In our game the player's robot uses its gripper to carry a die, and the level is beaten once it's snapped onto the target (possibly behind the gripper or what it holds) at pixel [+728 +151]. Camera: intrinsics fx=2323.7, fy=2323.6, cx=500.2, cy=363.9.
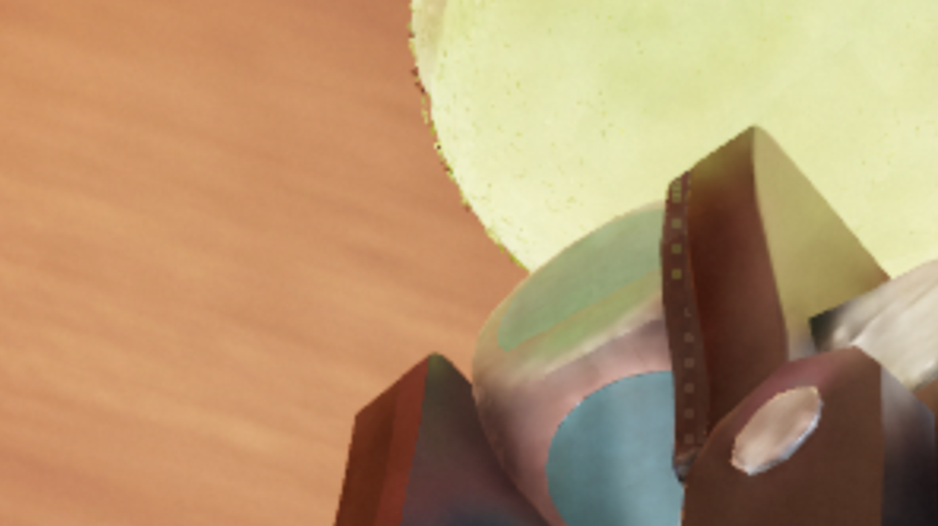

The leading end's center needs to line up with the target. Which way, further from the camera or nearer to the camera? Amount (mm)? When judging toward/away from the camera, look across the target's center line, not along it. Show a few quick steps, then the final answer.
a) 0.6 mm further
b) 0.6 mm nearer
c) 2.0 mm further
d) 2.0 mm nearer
Leading end at [672, 317], target at [728, 151]
Gap along the axis ≈ 23.9 mm
Pushed straight on, it lands at [705, 170]
Its miss has a component of 23.0 px further from the camera
Scale that way ≈ 11.28 px/mm
Offset = 23.0 / 11.28 = 2.0 mm
Final answer: d
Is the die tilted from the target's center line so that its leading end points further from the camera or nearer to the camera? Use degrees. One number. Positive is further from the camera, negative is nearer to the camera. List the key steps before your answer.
If it were straight, the die would be seen about 30° from end-on
It's seen about 26° from end-on
Its rear end leans 30 - 26 = 4° nearer to the camera, so its leading end points further from the camera
Final answer: 4
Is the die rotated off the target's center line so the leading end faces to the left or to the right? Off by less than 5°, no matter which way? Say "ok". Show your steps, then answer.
Leading end at [672, 317]
10 mm back along its center line: [667, 381]
If it were straight, that would be at [656, 390]
The difference has a component of 9.3 px to the right
At about 14.8 px/mm, that's 9.3 / 14.8 = 0.6 mm
Its rear end leans asin(0.6 / 10) = 3° that way, so its leading end points to the left
Final answer: ok
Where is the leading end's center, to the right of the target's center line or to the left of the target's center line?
Left
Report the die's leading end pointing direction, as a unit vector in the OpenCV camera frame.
[0.10, -0.45, 0.89]
